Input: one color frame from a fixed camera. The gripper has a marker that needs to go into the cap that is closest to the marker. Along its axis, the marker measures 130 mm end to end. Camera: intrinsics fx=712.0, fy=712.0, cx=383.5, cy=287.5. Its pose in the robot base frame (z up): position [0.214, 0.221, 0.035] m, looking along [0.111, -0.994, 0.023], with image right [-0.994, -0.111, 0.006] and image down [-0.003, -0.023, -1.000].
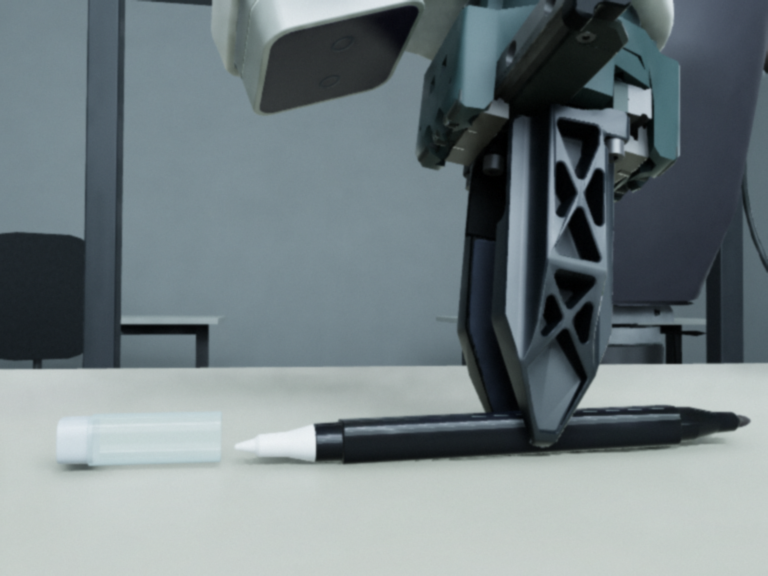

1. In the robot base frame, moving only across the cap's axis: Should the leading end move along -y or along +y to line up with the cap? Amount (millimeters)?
-y, 3.3 mm

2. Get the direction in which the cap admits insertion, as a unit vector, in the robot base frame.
[0.95, 0.31, 0.01]

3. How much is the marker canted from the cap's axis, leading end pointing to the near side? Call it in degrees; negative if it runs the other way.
1

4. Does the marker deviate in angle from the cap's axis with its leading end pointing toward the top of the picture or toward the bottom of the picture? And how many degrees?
Down, 1 degree

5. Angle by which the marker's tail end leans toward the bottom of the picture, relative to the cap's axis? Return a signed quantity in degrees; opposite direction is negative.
-1

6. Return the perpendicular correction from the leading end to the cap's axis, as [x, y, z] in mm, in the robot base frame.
[1.1, -3.3, 1.8]

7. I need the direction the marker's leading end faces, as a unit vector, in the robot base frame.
[0.94, 0.33, -0.01]

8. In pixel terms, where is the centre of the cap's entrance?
[221, 436]

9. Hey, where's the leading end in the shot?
[233, 447]

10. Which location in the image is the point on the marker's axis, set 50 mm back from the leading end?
[453, 435]

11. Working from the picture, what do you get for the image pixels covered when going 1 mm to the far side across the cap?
0.1

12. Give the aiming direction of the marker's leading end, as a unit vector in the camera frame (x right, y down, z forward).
[-0.97, 0.00, -0.23]

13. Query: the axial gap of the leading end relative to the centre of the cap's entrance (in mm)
2.7 mm

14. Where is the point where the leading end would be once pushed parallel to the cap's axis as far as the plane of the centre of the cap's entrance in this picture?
[220, 447]
